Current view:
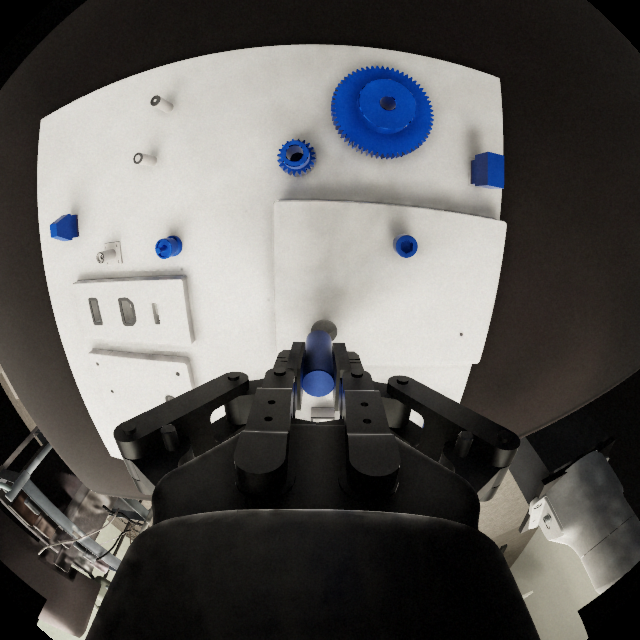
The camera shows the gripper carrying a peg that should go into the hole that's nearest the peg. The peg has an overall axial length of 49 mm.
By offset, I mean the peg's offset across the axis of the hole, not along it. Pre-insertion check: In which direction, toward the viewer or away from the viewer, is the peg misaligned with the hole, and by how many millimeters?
Away from the viewer, 4.5 mm
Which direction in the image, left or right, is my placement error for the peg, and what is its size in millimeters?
Left, 3.3 mm
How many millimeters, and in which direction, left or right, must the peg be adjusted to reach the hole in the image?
3.3 mm, right
